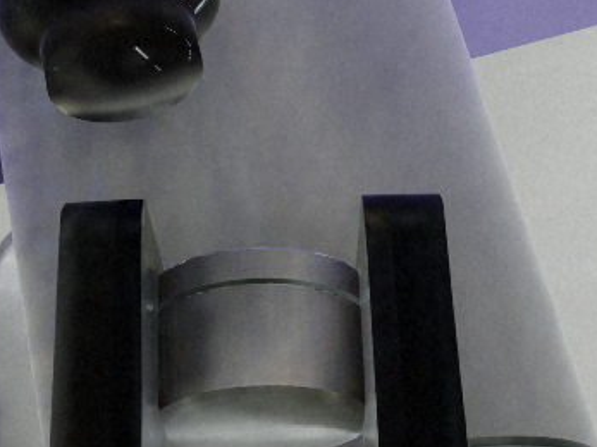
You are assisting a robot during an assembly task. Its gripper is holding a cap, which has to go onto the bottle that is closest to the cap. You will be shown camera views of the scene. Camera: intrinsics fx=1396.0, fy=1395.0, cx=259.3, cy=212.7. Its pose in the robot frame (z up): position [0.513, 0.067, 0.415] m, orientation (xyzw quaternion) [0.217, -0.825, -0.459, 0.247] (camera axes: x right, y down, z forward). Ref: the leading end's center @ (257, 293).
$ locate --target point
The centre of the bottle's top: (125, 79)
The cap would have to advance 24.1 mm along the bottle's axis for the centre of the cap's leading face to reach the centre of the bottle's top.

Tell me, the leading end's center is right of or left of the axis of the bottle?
Right
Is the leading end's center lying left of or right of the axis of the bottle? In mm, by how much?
Right, 8.3 mm
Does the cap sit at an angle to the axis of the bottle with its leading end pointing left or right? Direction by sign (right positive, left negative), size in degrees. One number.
10.2
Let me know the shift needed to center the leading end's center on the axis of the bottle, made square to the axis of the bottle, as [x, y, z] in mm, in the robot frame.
[9.5, 1.5, 0.0]
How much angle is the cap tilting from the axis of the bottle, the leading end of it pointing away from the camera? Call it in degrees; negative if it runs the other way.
-0.1
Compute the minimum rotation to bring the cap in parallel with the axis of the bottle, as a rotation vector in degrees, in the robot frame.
[7, -8, 0]
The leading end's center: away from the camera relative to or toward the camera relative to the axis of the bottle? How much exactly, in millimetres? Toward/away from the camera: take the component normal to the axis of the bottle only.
Away, 5.0 mm
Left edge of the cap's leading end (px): (146, 299)
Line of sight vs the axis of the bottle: 56.3°
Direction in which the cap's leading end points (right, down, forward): [-0.03, -0.89, 0.46]
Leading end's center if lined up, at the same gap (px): (168, 290)
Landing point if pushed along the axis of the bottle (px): (209, 88)
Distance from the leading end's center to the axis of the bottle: 9.6 mm
